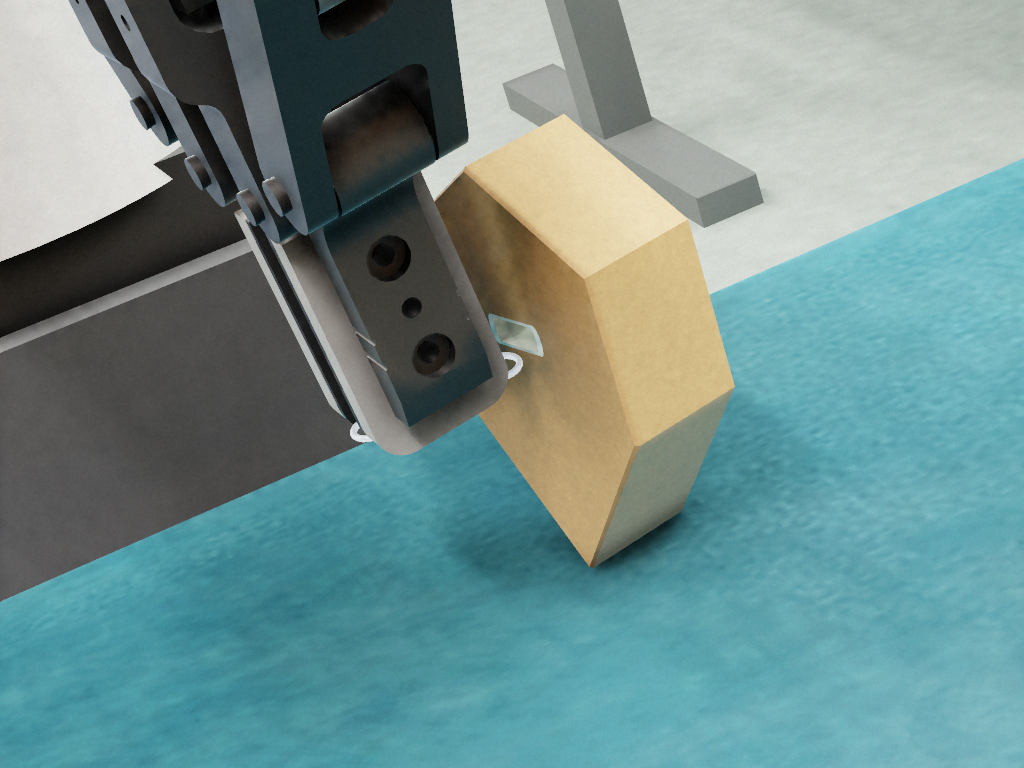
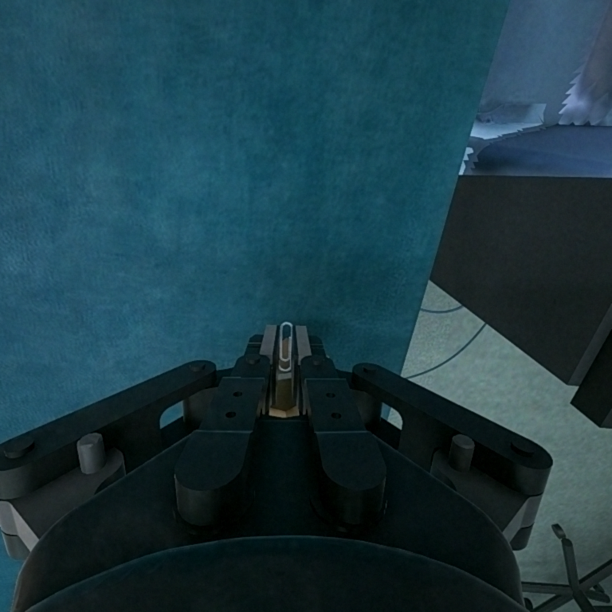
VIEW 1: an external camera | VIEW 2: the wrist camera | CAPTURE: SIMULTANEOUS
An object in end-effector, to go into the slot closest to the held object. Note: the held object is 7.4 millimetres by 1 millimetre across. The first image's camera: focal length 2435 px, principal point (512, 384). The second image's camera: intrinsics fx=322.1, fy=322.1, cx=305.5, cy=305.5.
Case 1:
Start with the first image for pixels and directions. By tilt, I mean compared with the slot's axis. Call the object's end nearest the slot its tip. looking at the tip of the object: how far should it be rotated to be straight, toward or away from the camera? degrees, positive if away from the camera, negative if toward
+10°
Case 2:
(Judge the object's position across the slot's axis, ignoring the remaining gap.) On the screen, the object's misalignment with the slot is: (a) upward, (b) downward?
(b) downward
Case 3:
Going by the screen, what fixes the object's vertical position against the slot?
Bring it higher
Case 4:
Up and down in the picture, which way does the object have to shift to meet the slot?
Up
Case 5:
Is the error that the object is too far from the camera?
Yes
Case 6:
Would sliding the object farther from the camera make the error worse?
Yes
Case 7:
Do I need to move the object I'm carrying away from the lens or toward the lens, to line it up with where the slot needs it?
I need to move it toward the lens.
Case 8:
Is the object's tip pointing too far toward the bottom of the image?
Yes
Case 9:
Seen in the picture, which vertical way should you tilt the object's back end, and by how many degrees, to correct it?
Down, 4°
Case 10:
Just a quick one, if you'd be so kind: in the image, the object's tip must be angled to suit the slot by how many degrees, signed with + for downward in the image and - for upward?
-4°
